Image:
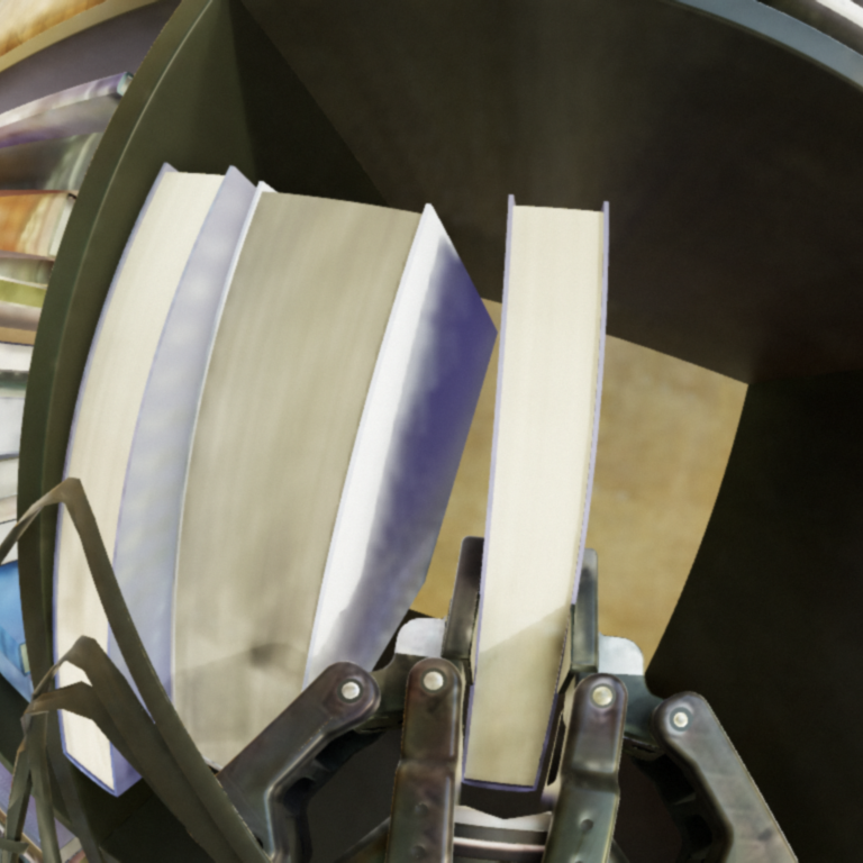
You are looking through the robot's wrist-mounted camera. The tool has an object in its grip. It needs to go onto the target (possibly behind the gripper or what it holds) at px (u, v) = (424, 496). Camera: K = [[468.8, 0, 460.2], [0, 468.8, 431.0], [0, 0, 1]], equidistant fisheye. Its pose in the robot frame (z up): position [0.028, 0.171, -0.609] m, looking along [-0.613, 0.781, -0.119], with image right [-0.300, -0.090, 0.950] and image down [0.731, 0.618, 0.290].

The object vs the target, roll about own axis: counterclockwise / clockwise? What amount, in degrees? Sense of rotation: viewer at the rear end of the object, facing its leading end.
counterclockwise, 3°
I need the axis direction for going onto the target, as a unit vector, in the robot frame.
[0.00, 0.00, -1.00]
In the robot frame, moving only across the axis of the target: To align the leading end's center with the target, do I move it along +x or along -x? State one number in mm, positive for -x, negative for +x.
-24.5
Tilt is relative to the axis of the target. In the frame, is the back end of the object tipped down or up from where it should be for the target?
up
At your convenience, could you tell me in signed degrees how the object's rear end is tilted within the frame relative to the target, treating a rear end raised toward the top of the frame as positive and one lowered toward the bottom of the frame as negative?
+12°
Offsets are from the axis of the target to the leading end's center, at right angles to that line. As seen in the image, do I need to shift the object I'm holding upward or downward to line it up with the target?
downward
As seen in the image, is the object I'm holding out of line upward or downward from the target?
upward
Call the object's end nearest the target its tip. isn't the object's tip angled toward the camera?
no
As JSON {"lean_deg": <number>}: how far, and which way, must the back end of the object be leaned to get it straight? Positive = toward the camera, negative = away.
{"lean_deg": -4}
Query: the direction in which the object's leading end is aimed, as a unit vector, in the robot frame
[0.13, 0.16, -0.98]
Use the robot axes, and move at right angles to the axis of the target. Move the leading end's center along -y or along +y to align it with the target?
+y
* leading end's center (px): (513, 460)
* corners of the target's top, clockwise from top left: (429, 199), (498, 332), (425, 582), (287, 806)
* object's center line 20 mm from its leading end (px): (555, 463)
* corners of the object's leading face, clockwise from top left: (507, 187), (532, 315), (513, 541), (460, 780)
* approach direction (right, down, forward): [-0.95, -0.29, 0.12]
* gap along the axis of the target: 36.3 mm
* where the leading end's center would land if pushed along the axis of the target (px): (442, 438)
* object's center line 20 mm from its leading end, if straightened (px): (553, 472)
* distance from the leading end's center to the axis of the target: 30.0 mm
